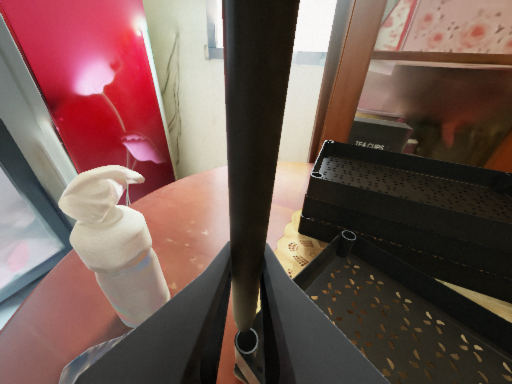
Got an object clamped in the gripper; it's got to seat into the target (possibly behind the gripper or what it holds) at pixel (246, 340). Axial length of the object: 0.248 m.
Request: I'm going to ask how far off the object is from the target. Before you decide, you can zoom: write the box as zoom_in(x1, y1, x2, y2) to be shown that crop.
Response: zoom_in(210, 280, 310, 380)
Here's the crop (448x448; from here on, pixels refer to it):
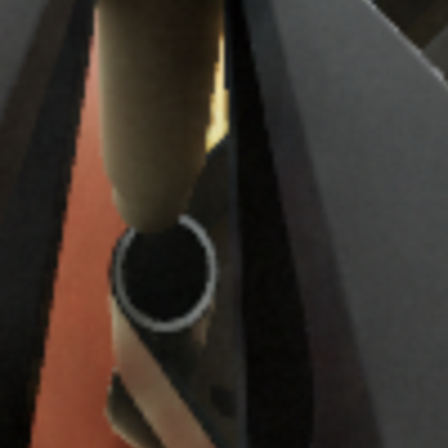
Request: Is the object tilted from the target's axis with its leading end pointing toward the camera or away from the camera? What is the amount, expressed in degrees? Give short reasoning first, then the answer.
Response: If it were straight, the object would be seen about 24° from end-on
It's seen about 19° from end-on
Its rear end leans 24 - 19 = 5° toward the camera, so its leading end points away from the camera
Answer: away, 5°
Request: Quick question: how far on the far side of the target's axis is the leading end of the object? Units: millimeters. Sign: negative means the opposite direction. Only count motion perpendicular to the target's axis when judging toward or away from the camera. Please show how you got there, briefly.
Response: Leading end at (151, 188), target at (165, 269)
Gap along the axis ≈ 6.3 mm
Pushed straight in, it lands at (150, 205)
Its miss has a component of 61.8 px away from the camera
Scale that way ≈ 6.62 px/mm
Offset = 61.8 / 6.62 = 9.3 mm
Answer: 9.3
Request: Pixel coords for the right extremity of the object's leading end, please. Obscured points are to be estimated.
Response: (191, 191)
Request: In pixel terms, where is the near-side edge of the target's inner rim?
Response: (162, 320)
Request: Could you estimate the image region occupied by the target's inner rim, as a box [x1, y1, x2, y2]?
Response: [123, 222, 206, 319]
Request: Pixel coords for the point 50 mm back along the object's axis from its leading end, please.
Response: (159, 49)
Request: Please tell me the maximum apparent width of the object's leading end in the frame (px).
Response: 89 px
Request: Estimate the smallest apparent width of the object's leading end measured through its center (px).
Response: 78 px
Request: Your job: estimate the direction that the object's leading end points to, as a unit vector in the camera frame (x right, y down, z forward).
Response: [-0.06, 0.78, 0.62]
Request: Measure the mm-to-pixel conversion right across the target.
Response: 6.0
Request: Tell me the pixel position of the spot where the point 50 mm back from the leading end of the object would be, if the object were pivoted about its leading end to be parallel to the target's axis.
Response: (162, 17)
